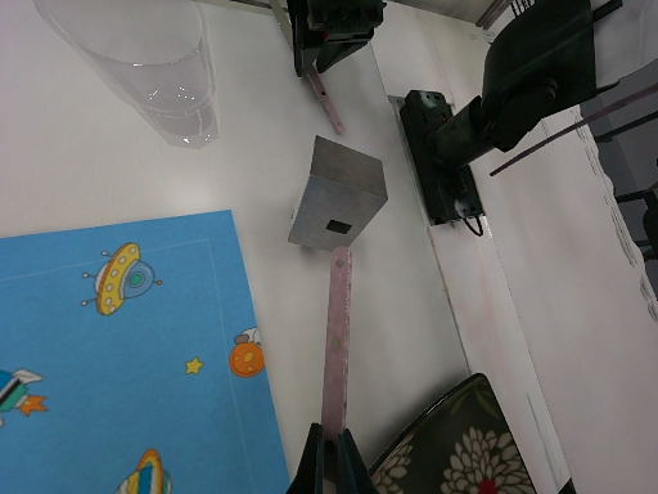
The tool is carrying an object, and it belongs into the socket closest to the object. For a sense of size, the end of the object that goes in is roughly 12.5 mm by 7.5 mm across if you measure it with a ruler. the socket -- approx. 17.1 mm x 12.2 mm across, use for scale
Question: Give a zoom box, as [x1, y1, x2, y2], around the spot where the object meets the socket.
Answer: [280, 200, 410, 330]
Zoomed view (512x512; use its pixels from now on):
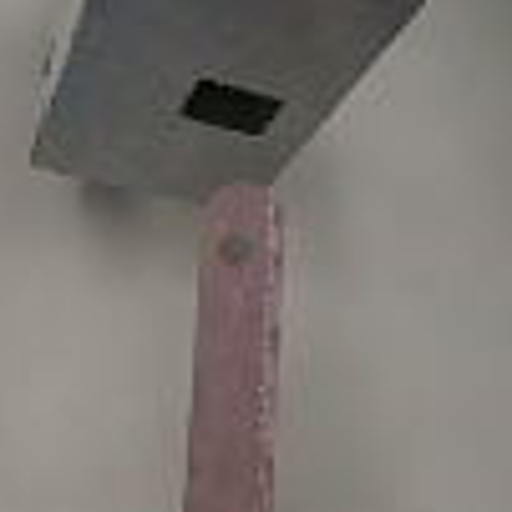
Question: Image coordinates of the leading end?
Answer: (245, 187)
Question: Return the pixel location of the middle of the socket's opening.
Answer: (230, 108)
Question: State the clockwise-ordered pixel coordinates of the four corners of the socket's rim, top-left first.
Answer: (199, 77), (286, 101), (259, 137), (176, 116)
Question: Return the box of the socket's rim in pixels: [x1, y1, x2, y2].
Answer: [176, 77, 286, 137]
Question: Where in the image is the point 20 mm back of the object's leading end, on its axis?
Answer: (240, 302)
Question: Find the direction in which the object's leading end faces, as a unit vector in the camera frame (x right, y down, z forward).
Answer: [0.07, -0.95, 0.32]
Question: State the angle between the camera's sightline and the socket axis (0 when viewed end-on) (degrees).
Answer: 51
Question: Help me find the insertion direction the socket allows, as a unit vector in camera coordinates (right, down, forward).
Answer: [0.05, -0.84, 0.55]
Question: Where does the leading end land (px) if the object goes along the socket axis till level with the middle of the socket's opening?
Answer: (246, 102)
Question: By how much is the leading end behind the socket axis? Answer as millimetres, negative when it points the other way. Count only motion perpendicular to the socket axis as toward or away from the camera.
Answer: -2.0
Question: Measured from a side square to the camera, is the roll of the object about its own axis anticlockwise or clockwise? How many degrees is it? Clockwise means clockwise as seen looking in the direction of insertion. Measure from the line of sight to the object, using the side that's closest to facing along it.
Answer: Can't tell exactly from this view: probably between 4° anticlockwise and 33° anticlockwise. I'd look again from closer, or from another side.
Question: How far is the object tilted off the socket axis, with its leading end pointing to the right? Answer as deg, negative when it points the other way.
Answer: 2
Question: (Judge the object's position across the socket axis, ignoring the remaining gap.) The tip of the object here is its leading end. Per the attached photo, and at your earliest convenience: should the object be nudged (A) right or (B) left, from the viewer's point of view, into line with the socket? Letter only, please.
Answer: B
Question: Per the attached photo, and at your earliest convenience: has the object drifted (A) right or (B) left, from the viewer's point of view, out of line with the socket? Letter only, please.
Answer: A
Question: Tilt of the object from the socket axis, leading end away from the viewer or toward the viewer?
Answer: Toward
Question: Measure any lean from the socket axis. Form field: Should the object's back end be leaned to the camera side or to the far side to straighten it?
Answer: The back end should be leaned 14° to the camera side.
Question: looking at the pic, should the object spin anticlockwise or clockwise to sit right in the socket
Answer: clockwise
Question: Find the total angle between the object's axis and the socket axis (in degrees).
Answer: 15
